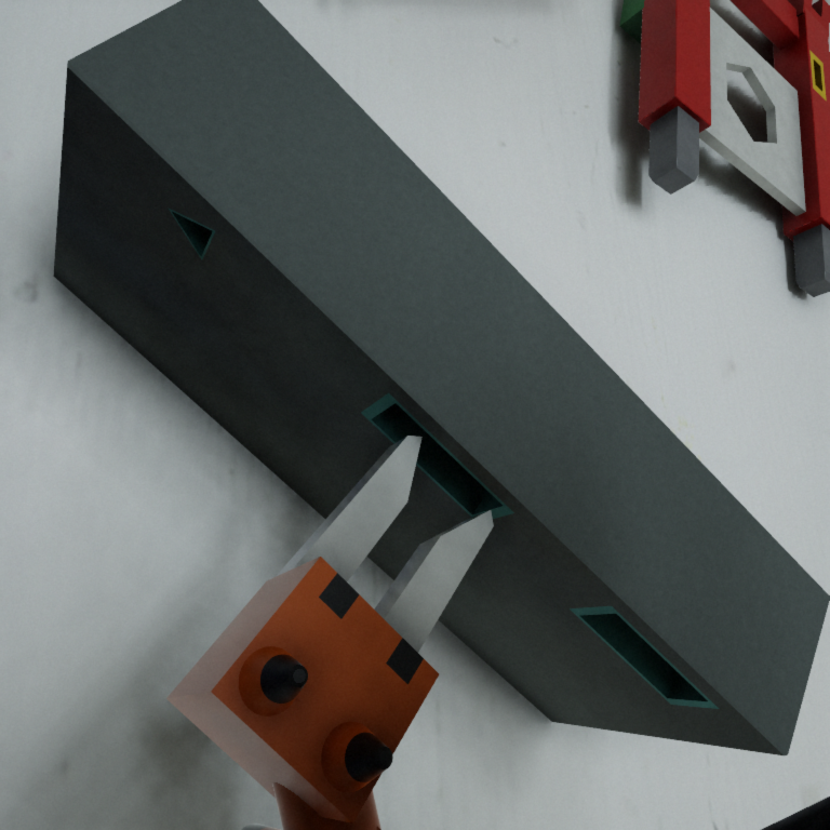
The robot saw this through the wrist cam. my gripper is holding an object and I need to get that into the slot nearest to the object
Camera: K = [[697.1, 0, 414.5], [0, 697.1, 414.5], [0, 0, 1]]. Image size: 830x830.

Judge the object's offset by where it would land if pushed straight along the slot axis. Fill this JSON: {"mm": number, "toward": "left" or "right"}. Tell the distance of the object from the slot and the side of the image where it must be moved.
{"mm": 3.1, "toward": "left"}
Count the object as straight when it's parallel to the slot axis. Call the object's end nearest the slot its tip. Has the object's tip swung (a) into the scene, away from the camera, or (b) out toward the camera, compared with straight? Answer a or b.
a
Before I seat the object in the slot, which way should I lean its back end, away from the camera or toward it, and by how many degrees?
Away from the camera, by 8.0 degrees.
